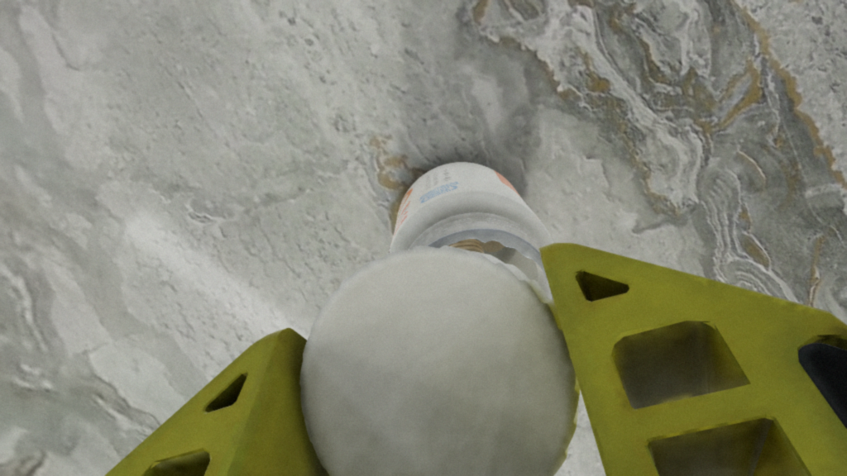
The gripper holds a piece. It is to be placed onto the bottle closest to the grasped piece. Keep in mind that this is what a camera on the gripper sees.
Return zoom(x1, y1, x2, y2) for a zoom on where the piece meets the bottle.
zoom(270, 56, 690, 476)
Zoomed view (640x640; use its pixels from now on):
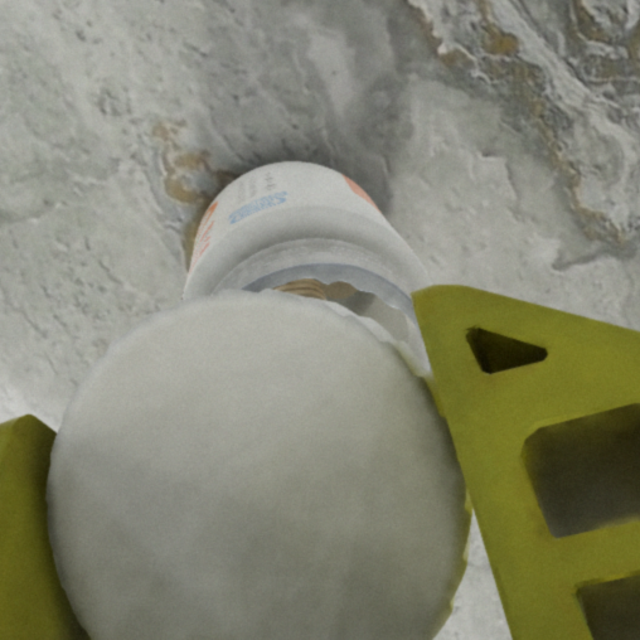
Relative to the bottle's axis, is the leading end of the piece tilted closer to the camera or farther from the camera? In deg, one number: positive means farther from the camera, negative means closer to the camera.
21
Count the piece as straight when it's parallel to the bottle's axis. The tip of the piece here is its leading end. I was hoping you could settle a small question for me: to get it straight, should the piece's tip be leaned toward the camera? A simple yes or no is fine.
Yes
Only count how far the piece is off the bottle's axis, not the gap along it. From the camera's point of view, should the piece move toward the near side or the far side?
Toward the far side.
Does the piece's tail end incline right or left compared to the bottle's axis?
left
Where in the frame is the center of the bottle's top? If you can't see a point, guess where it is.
[319, 384]
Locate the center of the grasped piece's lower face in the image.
[277, 484]
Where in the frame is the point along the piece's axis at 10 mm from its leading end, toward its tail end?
[256, 499]
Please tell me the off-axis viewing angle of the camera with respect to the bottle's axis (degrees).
22
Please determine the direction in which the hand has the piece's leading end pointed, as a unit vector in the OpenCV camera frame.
[0.26, 0.08, 0.96]
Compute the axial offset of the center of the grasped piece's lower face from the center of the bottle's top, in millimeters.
31
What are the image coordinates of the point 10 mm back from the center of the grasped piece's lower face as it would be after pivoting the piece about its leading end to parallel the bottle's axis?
[281, 532]
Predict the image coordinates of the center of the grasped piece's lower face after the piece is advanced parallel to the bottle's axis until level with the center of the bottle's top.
[269, 380]
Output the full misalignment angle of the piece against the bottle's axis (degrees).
24
